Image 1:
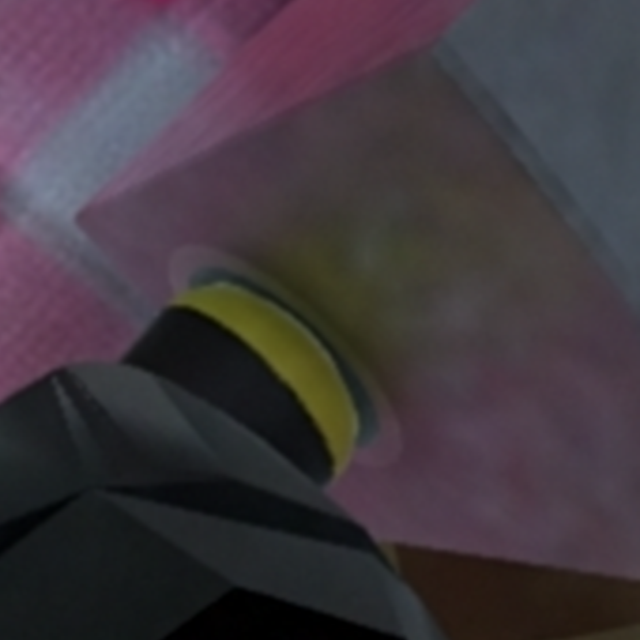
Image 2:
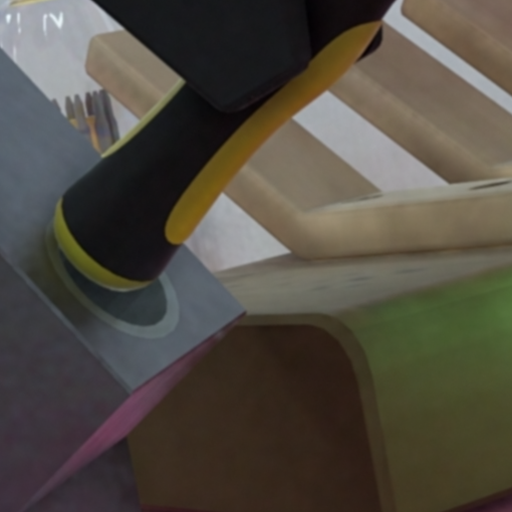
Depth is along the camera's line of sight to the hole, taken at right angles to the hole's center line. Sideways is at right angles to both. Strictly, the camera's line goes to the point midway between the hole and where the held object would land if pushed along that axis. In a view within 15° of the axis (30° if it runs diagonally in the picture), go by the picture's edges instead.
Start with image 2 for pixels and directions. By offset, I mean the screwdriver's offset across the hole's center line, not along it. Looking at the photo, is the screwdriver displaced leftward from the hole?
Yes
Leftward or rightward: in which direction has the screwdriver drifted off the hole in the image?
Leftward
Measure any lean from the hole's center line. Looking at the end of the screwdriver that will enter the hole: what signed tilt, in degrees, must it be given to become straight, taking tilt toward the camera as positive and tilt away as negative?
3°
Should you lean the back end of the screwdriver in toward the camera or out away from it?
away
